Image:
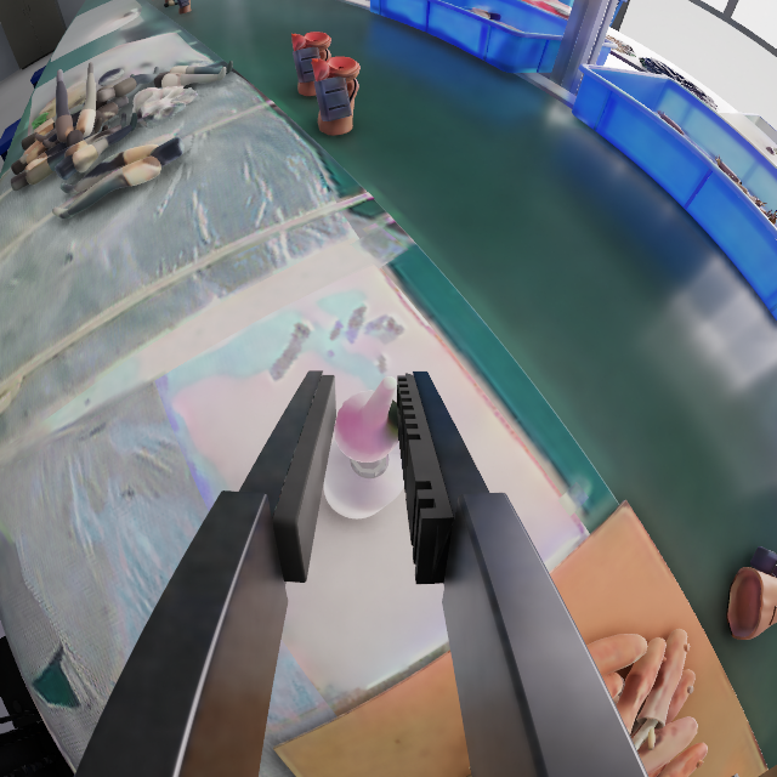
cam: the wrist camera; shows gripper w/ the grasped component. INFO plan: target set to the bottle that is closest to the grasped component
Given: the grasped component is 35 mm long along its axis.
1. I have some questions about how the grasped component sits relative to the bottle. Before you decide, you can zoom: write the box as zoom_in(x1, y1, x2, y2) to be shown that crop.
zoom_in(340, 330, 540, 530)
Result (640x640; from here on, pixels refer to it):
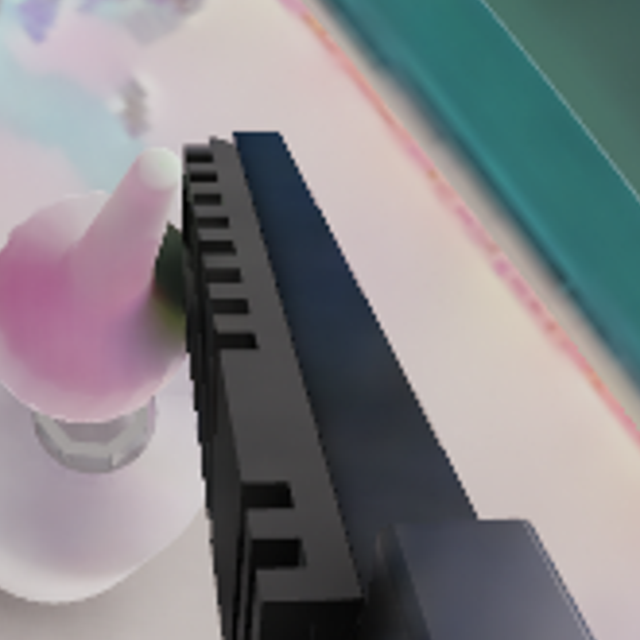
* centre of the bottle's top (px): (92, 402)
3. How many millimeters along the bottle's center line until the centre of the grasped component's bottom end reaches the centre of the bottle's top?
Can't tell exactly when looking along the axis: roughly 23 to 38 mm. A side view would settle it.
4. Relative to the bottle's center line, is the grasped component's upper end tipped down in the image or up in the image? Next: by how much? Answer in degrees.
down, 2 deg
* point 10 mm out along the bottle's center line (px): (93, 377)
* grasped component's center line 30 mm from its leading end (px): (137, 195)
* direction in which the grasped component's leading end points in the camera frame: [-0.17, 0.36, 0.92]
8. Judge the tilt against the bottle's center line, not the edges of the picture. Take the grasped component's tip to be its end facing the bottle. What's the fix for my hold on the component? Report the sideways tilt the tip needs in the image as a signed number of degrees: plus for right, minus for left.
6°
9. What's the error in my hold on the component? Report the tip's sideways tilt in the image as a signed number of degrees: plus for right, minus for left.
-6°
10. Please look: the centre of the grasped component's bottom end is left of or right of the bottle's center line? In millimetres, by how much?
left, 1 mm
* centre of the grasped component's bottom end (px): (80, 325)
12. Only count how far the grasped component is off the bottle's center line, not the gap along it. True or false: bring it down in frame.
False
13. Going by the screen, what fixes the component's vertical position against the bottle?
Bring it higher
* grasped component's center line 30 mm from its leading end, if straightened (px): (81, 173)
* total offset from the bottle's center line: 3 mm
